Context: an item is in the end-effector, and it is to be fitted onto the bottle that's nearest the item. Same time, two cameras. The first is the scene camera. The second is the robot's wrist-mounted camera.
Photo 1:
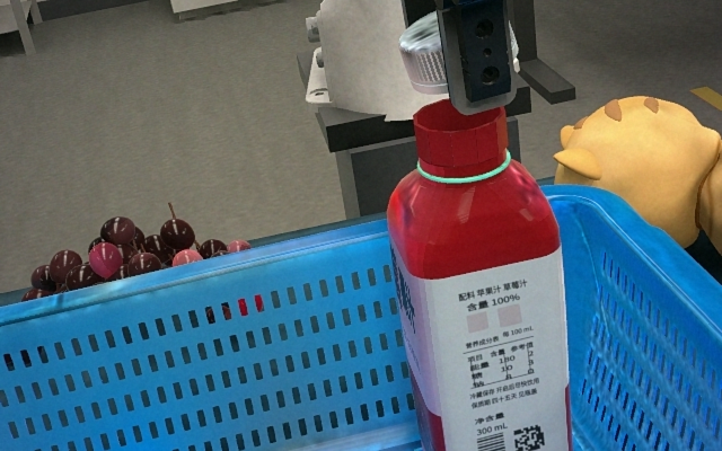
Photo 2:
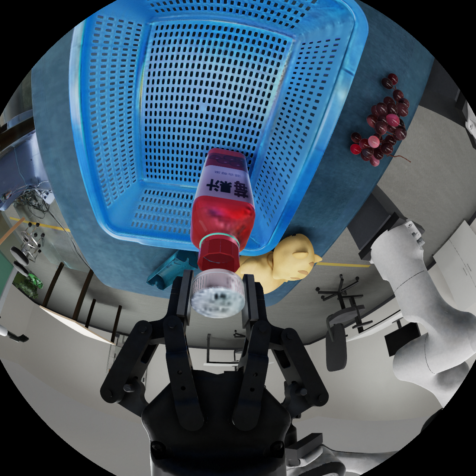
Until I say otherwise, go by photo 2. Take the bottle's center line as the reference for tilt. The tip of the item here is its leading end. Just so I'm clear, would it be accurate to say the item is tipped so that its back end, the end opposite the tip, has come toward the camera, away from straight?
Yes

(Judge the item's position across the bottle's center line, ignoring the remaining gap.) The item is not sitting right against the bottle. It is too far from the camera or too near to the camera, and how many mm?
Too far from the camera, by 4.1 mm.
